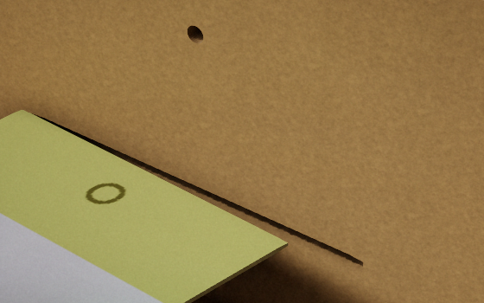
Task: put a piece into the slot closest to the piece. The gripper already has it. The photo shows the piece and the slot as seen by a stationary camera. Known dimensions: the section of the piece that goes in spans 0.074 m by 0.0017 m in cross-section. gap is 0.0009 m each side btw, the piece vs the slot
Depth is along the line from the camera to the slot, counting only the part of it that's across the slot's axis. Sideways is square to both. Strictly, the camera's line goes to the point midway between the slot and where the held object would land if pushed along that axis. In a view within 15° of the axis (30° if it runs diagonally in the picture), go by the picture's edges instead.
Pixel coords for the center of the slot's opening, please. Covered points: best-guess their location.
(191, 191)
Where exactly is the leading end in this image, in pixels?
(148, 173)
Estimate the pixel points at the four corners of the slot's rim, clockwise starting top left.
(30, 111), (363, 260), (362, 276), (30, 126)
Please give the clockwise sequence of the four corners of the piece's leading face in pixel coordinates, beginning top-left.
(30, 112), (277, 236), (278, 241), (30, 116)
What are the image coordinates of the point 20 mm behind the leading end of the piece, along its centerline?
(61, 221)
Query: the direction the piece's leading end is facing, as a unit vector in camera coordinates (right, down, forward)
[0.69, -0.42, 0.60]
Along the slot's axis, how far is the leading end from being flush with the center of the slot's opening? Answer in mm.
10.0 mm
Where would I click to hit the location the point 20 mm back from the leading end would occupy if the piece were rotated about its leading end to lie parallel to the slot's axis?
(79, 228)
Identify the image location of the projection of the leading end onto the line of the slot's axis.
(159, 217)
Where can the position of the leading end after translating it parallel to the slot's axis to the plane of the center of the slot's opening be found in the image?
(180, 148)
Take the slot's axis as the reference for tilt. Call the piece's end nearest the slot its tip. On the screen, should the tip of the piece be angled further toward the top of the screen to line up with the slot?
Yes
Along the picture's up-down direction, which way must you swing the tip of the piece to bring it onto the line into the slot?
Upward
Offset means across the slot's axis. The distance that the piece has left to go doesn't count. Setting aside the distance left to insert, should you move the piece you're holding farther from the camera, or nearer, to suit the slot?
Farther
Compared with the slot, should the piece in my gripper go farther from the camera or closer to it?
It should go farther from the camera.
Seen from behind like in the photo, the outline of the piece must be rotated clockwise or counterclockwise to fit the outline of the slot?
clockwise
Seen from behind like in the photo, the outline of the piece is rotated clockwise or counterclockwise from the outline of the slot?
counterclockwise
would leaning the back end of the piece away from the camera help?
no
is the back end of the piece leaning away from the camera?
yes
